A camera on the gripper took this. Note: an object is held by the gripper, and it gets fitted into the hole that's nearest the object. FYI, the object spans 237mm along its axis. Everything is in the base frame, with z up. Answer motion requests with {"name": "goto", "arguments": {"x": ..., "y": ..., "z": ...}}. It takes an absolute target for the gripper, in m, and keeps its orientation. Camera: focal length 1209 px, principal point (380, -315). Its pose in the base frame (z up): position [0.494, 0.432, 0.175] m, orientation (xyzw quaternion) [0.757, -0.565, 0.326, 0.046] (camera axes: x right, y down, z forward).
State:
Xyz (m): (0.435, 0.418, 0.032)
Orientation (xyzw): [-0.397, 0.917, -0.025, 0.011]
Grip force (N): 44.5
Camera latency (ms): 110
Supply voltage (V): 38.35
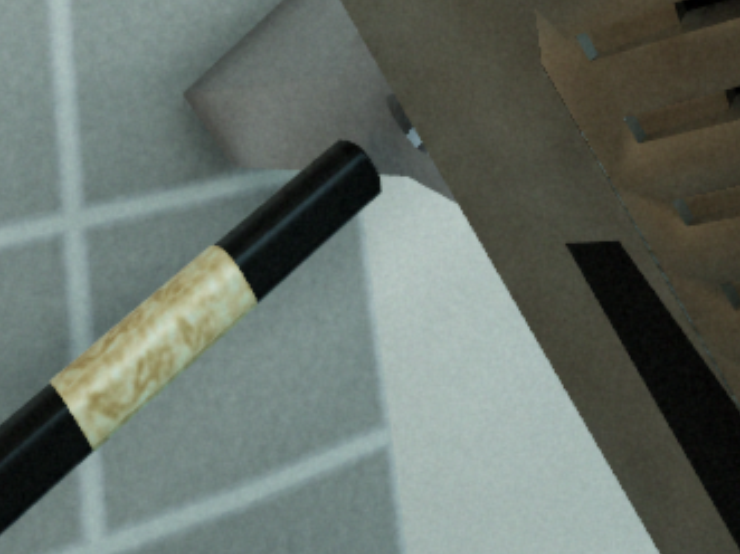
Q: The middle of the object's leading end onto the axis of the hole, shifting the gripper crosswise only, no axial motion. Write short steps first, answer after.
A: Now at (0.435, 0.418, 0.032)
Move by (0.001, 0.001, 0.009)
x: 0.435 + 0.001 = 0.436
y: 0.418 + 0.001 = 0.419
z: 0.032 + 0.009 = 0.041
So: {"name": "goto", "arguments": {"x": 0.436, "y": 0.419, "z": 0.041}}

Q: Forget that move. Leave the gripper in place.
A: {"name": "goto", "arguments": {"x": 0.435, "y": 0.418, "z": 0.032}}
